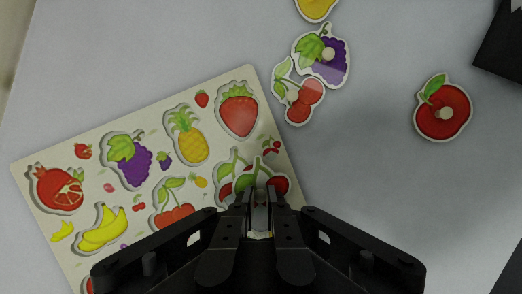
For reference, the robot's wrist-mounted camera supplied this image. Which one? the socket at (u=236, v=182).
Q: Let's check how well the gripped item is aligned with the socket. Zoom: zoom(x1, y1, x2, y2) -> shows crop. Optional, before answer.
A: zoom(160, 100, 320, 260)
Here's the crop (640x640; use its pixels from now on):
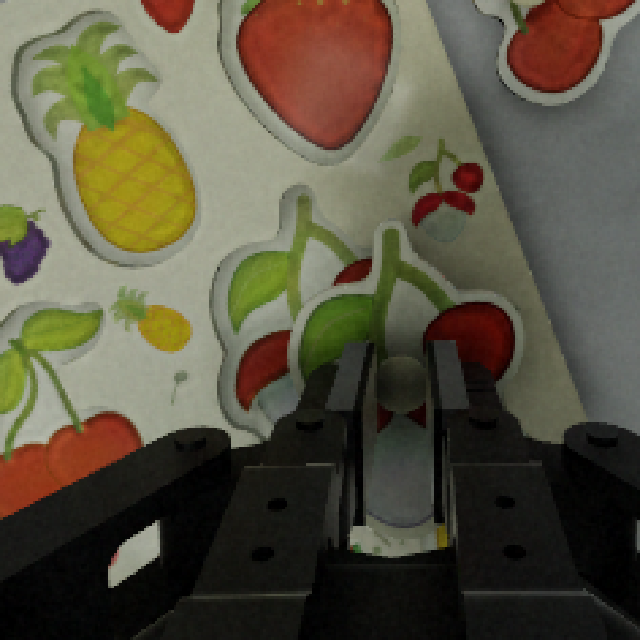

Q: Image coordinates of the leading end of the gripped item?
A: (396, 379)

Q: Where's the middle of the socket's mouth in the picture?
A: (306, 330)

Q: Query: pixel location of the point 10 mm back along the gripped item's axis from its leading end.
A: (394, 395)

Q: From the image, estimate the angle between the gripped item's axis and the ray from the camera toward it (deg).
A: 20°

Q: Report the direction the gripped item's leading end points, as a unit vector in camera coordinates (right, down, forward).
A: [0.01, -0.07, 1.00]

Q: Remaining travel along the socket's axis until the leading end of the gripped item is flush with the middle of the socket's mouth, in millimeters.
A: 21.8 mm

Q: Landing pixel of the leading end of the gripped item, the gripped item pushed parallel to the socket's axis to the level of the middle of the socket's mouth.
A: (398, 351)

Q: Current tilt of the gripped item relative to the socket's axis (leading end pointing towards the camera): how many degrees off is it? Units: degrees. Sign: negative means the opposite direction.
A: 0

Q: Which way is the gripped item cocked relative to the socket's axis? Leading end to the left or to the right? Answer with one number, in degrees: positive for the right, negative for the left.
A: 0
